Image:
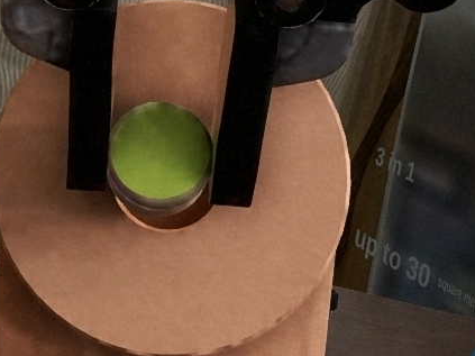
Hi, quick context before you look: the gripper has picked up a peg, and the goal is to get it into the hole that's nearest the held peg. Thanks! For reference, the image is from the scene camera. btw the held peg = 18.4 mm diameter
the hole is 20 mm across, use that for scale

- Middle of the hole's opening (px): (166, 177)
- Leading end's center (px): (156, 166)
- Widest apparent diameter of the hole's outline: 111 px
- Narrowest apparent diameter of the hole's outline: 109 px
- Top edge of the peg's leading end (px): (156, 116)
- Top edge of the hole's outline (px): (166, 122)
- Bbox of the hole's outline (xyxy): [111, 122, 222, 232]
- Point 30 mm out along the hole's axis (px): (161, 179)
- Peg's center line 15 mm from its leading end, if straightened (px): (153, 167)
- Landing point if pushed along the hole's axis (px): (157, 166)
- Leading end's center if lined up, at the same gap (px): (166, 177)
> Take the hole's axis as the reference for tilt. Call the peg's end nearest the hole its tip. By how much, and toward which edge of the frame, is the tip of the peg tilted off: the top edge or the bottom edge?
7° toward the bottom edge
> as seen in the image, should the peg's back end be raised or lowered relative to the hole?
it should be lowered.
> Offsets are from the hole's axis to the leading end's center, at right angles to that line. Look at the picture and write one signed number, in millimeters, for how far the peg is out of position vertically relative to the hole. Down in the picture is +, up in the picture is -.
-2 mm
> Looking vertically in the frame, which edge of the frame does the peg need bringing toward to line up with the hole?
The bottom edge
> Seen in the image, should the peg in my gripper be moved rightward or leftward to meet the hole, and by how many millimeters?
Rightward, 2 mm
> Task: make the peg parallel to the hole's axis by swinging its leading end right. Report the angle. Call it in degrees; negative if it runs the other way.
4
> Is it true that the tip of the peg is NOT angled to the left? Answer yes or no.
no
